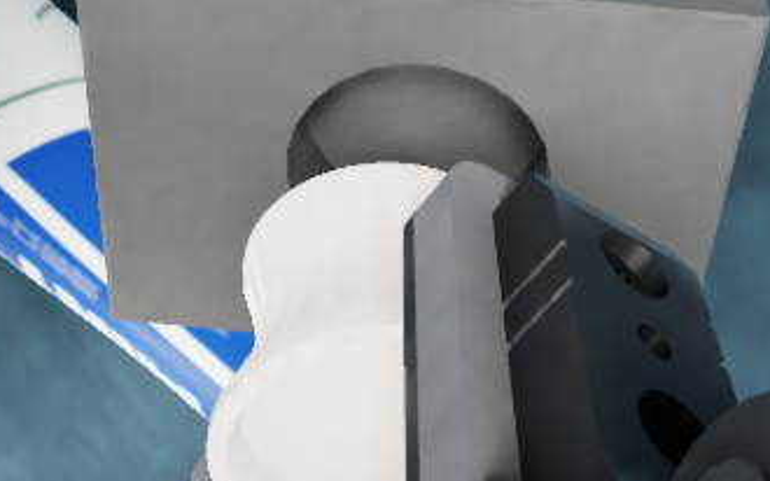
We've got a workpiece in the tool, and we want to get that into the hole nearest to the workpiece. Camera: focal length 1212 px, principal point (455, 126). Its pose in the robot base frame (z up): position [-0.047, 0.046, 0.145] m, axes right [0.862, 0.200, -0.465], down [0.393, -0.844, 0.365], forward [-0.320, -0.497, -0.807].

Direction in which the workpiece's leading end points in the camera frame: [-0.10, -0.61, 0.78]
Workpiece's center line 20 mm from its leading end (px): (392, 433)
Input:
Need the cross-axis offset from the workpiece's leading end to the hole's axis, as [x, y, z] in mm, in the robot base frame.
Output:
[2.2, 0.1, -1.1]
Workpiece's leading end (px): (381, 267)
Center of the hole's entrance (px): (417, 177)
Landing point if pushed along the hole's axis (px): (395, 173)
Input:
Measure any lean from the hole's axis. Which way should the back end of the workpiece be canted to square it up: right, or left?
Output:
It should be canted left.
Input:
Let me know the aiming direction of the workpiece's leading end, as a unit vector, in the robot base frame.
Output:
[-0.57, 0.11, -0.81]
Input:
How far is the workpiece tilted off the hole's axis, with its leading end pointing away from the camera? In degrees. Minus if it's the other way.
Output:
-2.6
